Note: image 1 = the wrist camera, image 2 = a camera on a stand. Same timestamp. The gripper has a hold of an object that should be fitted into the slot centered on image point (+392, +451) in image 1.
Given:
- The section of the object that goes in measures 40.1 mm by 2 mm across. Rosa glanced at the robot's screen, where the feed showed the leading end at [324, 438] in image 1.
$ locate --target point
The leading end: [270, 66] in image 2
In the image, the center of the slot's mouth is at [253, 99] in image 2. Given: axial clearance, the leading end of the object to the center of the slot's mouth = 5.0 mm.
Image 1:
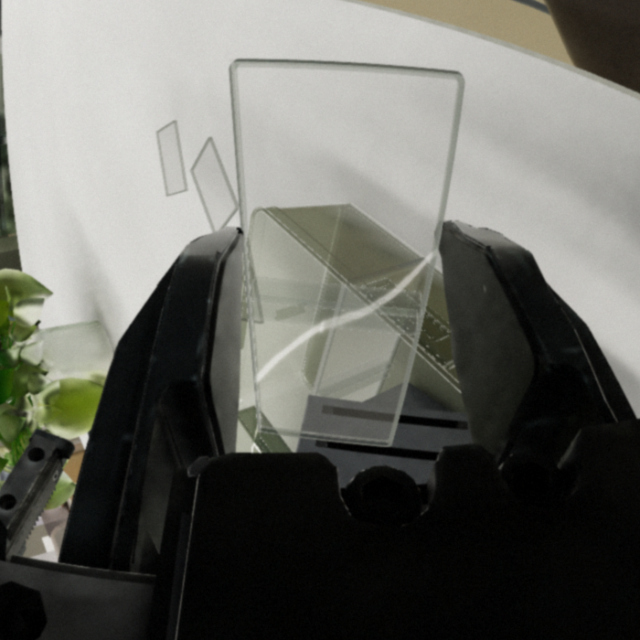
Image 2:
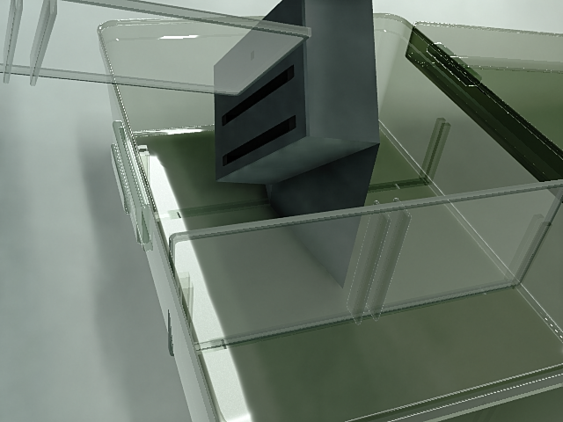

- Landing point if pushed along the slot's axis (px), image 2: [289, 68]
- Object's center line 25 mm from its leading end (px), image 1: [328, 387]
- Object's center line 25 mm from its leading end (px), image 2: [169, 53]
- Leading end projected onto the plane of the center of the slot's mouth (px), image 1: [323, 446]
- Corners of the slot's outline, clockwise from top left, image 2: [226, 114], [287, 69], [287, 80], [226, 123]
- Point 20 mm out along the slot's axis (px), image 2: [183, 90]
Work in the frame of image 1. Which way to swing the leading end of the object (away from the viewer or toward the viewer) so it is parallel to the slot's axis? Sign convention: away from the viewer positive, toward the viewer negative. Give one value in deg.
1
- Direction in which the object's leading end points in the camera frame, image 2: [0.89, 0.01, 0.46]
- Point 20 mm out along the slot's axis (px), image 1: [403, 416]
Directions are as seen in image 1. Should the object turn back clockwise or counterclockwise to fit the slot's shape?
clockwise
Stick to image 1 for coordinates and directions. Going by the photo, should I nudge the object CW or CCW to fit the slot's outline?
Nudge it 2° CW.
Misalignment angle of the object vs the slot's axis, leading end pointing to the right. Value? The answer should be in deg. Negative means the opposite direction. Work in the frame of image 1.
0
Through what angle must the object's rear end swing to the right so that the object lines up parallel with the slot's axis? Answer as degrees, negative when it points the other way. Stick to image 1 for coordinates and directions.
0
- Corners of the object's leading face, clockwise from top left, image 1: [259, 426], [391, 442], [391, 447], [257, 432]
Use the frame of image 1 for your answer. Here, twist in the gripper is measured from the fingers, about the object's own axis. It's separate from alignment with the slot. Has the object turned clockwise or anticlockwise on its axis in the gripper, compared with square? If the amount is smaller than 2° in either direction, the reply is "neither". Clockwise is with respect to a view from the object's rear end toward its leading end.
Clockwise
